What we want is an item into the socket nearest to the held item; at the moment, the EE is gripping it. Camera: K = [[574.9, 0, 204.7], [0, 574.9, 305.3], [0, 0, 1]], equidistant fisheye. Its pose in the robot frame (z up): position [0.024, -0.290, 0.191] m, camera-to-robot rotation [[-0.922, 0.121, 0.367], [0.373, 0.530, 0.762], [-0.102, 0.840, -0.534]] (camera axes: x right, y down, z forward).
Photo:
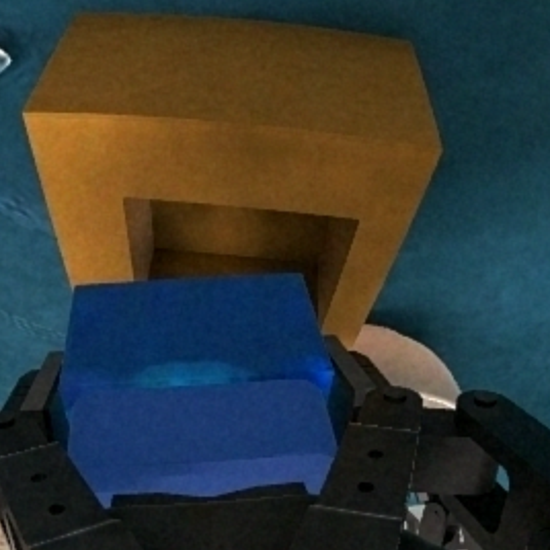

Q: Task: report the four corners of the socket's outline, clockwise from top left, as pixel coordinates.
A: [122, 196], [361, 219], [318, 338], [139, 320]
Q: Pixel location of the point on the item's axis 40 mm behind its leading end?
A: [200, 471]
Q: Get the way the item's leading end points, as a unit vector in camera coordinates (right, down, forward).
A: [-0.07, -0.64, 0.77]
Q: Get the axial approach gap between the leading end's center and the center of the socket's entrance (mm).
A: 29 mm
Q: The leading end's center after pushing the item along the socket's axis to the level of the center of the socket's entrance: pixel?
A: [201, 284]
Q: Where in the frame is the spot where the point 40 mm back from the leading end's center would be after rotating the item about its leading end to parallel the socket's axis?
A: [175, 489]
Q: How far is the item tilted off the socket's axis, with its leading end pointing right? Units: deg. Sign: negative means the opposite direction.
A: -9
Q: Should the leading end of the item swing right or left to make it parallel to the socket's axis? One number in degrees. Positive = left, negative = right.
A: -9
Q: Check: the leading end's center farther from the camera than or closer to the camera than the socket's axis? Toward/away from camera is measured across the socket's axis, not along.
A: Farther
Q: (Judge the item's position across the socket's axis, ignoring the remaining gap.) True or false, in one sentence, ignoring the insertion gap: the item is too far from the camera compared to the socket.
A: True, it is too far from the camera.
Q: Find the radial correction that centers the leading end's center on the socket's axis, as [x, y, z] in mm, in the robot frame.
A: [-12.0, -1.3, 0.0]
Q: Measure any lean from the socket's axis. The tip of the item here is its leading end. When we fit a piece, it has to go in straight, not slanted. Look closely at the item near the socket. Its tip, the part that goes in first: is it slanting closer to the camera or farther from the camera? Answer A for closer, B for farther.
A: B
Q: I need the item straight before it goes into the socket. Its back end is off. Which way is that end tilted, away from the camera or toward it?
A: Toward the camera.
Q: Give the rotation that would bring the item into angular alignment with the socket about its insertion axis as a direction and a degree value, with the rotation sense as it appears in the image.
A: clockwise 2 deg
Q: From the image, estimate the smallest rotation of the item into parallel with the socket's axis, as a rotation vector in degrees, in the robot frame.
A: [-13, 16, 0]
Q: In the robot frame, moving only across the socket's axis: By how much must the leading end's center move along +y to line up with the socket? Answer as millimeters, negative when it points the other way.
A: -1
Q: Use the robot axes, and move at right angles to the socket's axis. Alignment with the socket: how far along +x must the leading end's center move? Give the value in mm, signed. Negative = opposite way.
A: -12
